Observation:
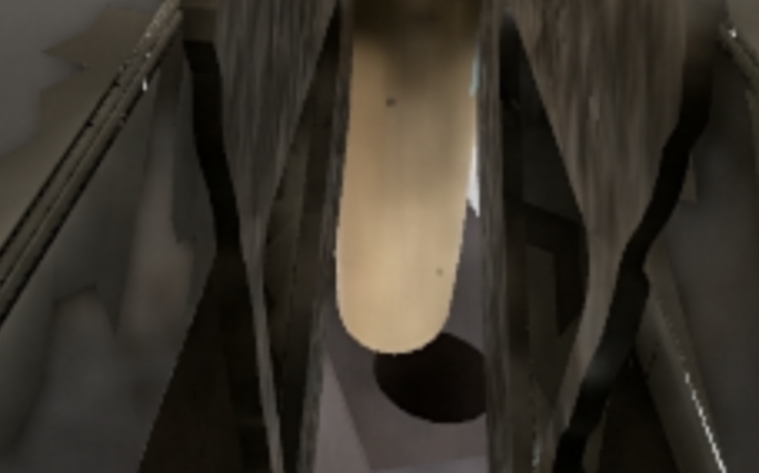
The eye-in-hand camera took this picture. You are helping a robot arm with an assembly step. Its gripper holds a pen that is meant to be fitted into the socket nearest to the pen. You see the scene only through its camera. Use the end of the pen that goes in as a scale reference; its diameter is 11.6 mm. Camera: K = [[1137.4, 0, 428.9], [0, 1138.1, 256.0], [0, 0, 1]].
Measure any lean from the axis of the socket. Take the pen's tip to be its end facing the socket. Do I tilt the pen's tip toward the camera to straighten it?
Yes.
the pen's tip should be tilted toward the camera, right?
yes
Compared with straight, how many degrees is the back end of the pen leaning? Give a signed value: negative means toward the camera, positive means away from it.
-7°
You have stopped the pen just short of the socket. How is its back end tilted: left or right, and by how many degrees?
Left, 8°
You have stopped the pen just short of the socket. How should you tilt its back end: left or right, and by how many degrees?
Right, 8°
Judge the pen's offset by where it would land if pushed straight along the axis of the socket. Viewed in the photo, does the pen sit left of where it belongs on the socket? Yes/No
Yes
